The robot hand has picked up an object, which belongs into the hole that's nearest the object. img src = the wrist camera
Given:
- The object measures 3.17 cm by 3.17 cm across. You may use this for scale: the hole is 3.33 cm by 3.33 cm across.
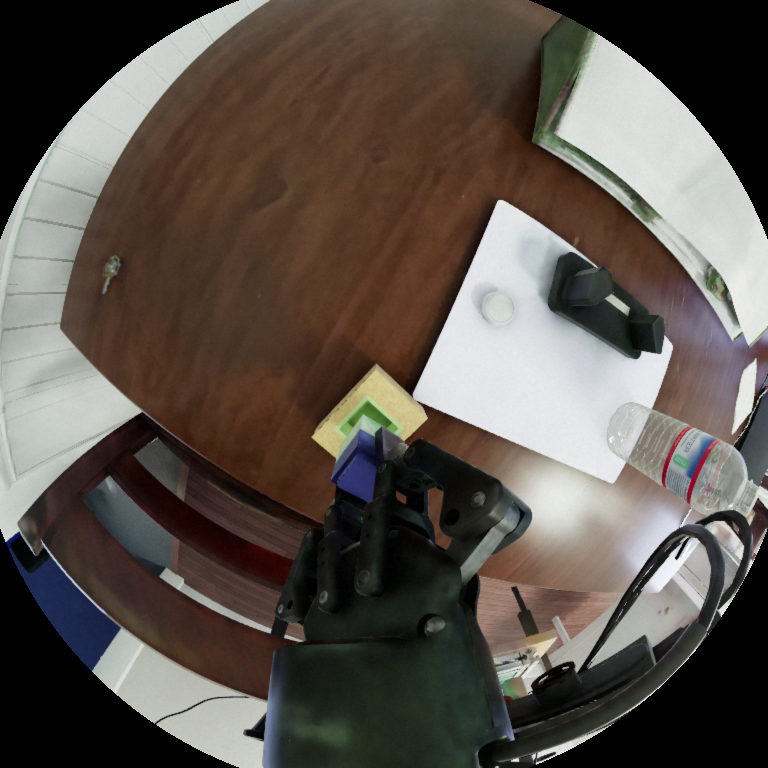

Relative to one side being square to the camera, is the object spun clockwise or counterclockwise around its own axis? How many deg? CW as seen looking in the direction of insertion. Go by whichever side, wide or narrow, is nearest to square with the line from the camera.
27° clockwise
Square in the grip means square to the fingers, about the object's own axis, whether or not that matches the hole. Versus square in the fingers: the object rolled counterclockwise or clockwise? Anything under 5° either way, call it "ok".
counterclockwise
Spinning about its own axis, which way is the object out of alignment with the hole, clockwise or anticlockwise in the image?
It's out anticlockwise.
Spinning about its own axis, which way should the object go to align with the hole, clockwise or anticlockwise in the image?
It should go clockwise.
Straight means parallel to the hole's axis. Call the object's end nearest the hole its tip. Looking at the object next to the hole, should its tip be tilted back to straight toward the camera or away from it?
Its tip should be tilted back away from the camera.
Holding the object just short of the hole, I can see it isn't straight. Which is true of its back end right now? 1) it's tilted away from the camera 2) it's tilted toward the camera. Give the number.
1
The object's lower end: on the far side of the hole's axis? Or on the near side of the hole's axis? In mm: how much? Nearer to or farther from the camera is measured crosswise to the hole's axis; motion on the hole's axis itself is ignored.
0.1 mm to the far side
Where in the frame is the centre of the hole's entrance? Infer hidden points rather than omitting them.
(368, 429)
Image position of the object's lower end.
(370, 441)
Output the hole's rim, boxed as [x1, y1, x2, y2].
[338, 399, 398, 455]
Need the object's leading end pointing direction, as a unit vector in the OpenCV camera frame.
[0.01, -0.35, 0.94]
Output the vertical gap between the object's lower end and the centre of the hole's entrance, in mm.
24.0
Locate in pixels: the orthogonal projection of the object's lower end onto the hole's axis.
(367, 441)
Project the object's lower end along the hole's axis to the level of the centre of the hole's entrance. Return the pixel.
(371, 429)
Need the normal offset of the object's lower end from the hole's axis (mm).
2.2
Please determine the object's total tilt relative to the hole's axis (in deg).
9
